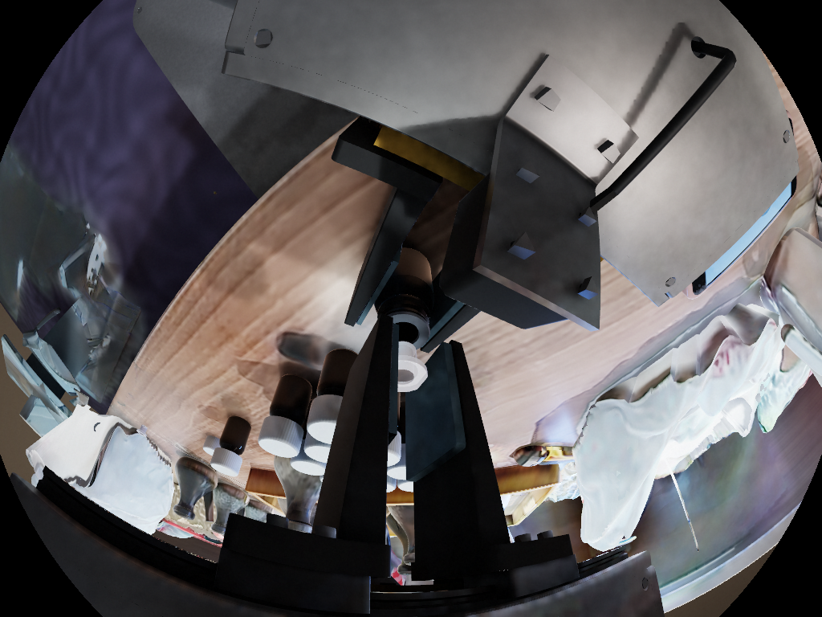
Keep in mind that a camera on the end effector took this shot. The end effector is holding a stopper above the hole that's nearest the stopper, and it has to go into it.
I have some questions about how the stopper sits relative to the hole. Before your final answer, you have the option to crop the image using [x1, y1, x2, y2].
[370, 290, 470, 390]
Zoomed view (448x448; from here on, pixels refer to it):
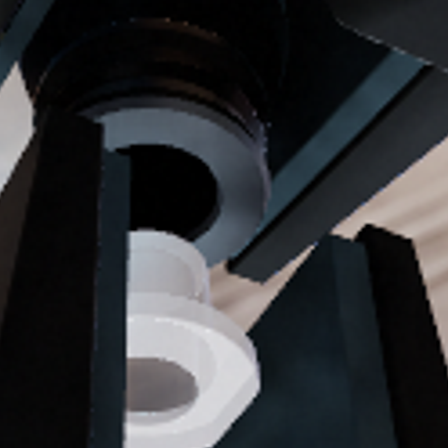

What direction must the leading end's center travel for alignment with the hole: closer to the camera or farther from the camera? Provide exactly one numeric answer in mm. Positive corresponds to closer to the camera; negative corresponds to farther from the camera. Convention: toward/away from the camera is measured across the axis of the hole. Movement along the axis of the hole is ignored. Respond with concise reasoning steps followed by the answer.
Leading end at [145, 273], hole at [149, 199]
Gap along the axis ≈ 2.4 mm
Pushed straight in, it lands at [146, 253]
Its miss has a component of 53.9 px farther from the camera
Scale that way ≈ 9.01 px/mm
Offset = 53.9 / 9.01 = 6.0 mm
Answer: 6.0
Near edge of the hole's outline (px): [150, 145]
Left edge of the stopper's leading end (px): [83, 272]
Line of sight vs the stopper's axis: 46°
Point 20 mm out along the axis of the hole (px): [146, 395]
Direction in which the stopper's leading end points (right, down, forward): [-0.01, -0.61, 0.79]
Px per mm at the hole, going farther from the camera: 9.4
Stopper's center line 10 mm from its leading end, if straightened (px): [144, 367]
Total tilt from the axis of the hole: 0°
